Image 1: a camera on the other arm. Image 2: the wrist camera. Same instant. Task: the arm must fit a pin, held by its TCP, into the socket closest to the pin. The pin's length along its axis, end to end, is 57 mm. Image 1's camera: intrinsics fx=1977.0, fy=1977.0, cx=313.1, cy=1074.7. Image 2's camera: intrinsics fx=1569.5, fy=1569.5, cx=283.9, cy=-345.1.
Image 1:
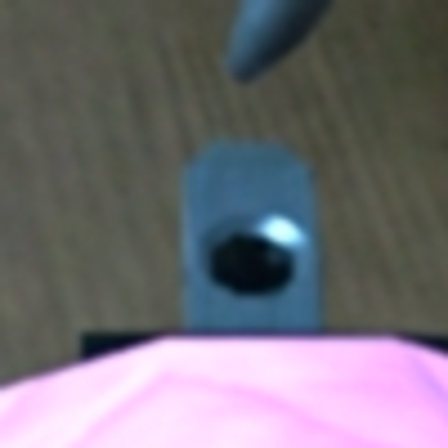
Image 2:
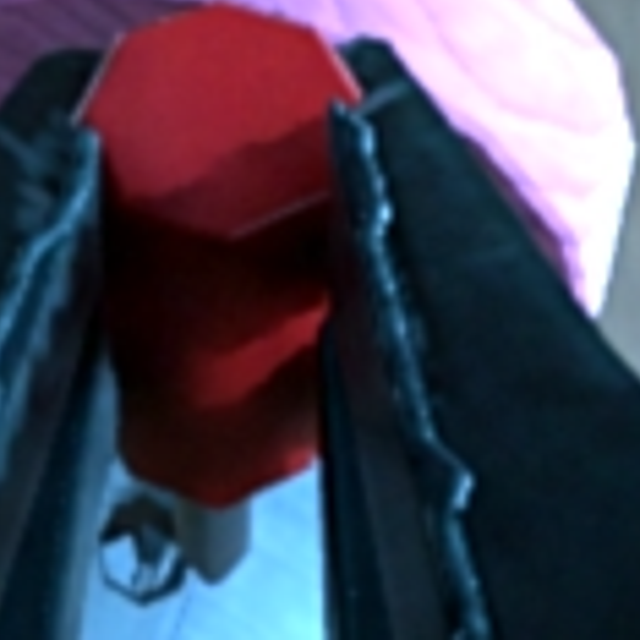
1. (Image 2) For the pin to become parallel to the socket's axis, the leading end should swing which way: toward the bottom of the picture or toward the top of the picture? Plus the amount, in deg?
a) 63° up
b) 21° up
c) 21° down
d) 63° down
b
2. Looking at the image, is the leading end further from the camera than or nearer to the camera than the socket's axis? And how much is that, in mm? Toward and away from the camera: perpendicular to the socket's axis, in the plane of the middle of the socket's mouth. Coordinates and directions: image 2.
2 mm nearer
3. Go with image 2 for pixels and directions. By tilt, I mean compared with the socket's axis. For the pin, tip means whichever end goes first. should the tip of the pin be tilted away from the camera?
no
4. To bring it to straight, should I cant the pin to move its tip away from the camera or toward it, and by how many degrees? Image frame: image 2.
Tip toward the camera, 19°
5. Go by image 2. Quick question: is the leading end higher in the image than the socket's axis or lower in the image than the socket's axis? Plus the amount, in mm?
4 mm lower
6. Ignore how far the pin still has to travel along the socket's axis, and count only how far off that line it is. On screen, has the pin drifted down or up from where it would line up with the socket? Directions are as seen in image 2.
Down
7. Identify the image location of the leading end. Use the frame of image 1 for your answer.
[238, 72]
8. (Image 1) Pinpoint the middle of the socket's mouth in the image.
[253, 255]
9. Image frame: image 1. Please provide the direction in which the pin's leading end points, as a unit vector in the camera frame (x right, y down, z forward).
[-0.52, 0.33, 0.79]
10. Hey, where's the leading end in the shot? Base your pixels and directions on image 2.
[213, 569]
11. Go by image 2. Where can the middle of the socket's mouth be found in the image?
[145, 540]
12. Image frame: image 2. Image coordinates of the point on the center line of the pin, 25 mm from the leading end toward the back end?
[216, 404]
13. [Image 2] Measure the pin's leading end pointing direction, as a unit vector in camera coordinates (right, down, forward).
[-0.04, 0.79, 0.61]
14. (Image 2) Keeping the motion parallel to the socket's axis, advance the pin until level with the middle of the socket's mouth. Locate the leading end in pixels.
[138, 598]
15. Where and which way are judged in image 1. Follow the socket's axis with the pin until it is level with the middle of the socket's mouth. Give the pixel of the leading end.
[235, 219]
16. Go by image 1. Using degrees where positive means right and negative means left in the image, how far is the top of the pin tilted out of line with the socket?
28°
